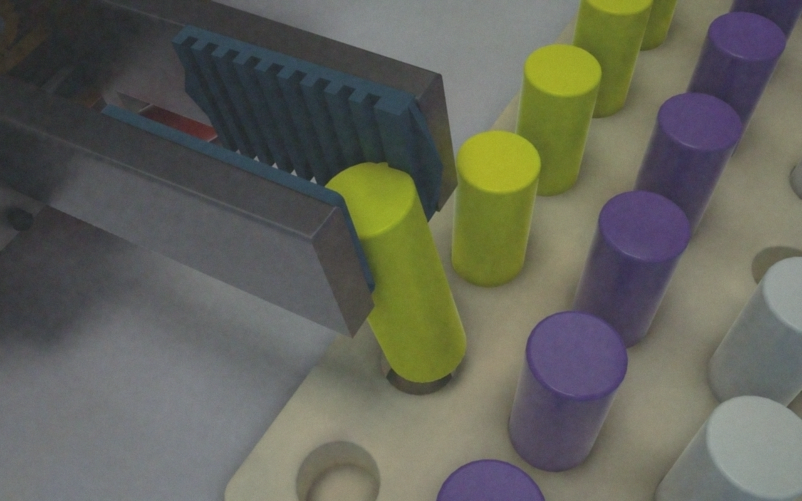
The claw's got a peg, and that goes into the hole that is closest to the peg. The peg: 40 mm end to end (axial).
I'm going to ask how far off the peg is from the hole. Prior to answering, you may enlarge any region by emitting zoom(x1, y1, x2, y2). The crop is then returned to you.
zoom(290, 180, 570, 460)
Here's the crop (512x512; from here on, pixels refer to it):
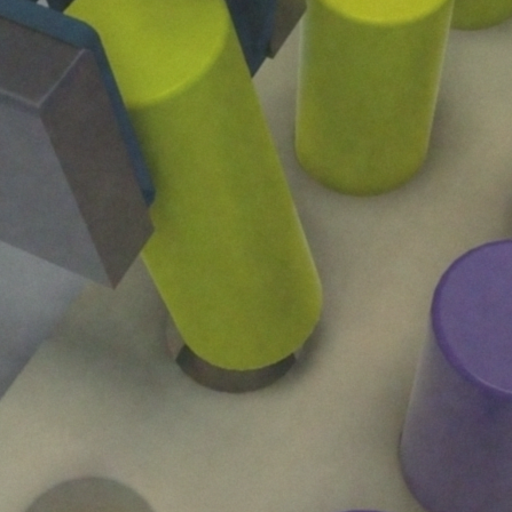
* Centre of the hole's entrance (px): (235, 327)
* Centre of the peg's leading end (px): (250, 305)
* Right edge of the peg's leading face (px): (323, 297)
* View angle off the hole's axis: 27.5°
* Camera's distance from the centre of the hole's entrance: 14.4 cm
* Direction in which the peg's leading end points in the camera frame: [0.24, 0.61, 0.76]

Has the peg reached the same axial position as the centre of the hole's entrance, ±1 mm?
No
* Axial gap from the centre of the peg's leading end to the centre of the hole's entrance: 5.4 mm
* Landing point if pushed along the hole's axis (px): (250, 331)
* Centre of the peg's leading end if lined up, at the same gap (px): (235, 301)

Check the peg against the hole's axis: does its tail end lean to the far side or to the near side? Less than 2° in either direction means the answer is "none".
Far side

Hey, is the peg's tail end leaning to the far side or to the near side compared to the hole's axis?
Far side

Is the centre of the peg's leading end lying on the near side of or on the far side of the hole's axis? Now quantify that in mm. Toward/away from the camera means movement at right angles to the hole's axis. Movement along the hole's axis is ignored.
Near side, 0.5 mm

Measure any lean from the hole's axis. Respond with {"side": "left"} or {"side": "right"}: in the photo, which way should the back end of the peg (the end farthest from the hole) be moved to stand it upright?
{"side": "right"}

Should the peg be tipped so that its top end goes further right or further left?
right

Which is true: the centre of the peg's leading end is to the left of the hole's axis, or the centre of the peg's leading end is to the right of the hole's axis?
Right
